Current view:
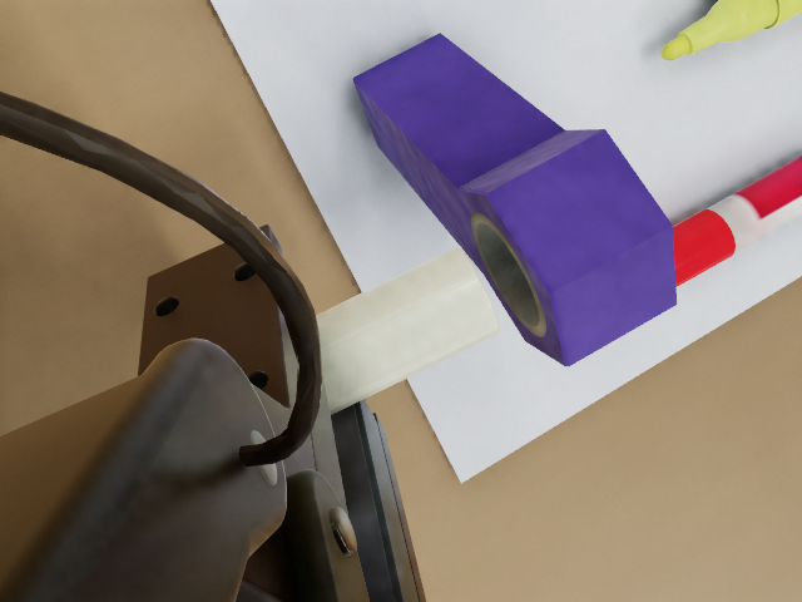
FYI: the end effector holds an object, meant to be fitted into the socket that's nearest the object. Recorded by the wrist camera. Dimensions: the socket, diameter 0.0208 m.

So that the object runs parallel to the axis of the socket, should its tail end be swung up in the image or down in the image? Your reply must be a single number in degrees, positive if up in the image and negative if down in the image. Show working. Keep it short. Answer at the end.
Leading end at (478, 289)
20 mm back along its center line: (365, 344)
If it were straight, that would be at (368, 350)
The difference has a component of 6.8 px up in the image
At about 6.37 px/mm, that's 6.8 / 6.37 = 1.1 mm
Its tail end leans asin(1.1 / 20) = 3° that way, so its leading end points down in the image
So: -3
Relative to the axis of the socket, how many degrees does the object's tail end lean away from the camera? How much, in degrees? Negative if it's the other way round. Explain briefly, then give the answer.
If it were straight, the object would be seen about 79° from end-on
It's seen about 83° from end-on
Its tail end leans 83 - 79 = 4° away from the camera, so its leading end points towards the camera
So: 4
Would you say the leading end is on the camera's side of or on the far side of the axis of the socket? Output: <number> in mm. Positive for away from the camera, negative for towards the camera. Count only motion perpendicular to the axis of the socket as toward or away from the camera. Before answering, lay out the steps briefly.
Leading end at (478, 289), socket at (507, 274)
Gap along the axis ≈ 8.6 mm
Pushed straight in, it lands at (524, 263)
Its miss has a component of 20.7 px towards the camera
Scale that way ≈ 1.46 px/mm
Offset = 20.7 / 1.46 = 14.2 mm
So: -14.2
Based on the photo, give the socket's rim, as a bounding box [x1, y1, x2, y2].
[476, 222, 539, 326]
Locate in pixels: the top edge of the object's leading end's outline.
(457, 246)
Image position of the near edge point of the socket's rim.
(520, 267)
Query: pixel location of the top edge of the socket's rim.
(478, 223)
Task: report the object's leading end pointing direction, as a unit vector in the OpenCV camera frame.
[0.90, -0.44, 0.04]
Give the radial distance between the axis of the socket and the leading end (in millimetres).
14.2 mm
